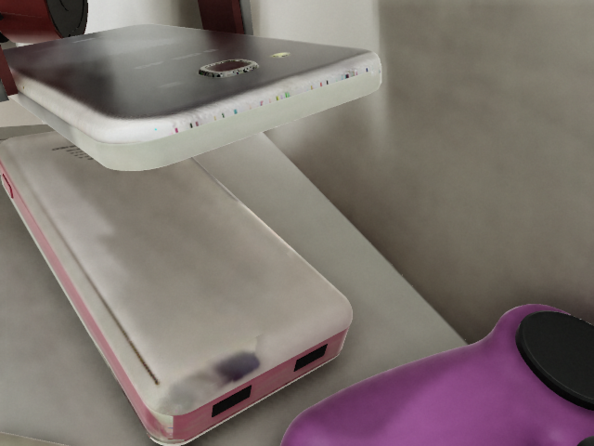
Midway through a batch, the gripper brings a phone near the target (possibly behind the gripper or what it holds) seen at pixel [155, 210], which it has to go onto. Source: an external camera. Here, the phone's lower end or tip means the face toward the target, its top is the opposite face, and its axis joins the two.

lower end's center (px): (145, 81)
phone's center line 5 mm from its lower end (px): (141, 65)
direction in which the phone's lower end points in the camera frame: [0.10, 0.86, 0.50]
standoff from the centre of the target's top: 48.7 mm
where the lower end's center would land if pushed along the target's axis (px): (147, 206)
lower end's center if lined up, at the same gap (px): (154, 84)
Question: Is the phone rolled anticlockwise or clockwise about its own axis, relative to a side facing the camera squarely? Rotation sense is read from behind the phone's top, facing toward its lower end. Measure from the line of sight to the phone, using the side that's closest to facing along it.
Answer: anticlockwise
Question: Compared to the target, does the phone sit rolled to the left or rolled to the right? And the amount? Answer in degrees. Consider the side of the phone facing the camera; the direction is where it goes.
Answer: 0°
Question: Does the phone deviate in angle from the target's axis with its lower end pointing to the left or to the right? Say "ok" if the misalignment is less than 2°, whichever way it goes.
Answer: right
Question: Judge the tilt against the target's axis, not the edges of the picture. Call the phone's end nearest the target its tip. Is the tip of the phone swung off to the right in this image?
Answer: Yes.
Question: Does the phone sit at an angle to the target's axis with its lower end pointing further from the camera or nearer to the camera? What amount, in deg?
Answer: 10° nearer
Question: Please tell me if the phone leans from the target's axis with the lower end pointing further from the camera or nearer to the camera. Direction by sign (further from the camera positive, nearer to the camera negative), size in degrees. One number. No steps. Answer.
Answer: -10
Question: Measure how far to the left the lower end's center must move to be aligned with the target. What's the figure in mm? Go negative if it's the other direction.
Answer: -2.7
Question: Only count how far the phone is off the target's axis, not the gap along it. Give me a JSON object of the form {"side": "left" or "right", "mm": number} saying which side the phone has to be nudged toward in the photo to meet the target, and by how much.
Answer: {"side": "right", "mm": 2.7}
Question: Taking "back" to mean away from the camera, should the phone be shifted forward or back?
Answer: forward
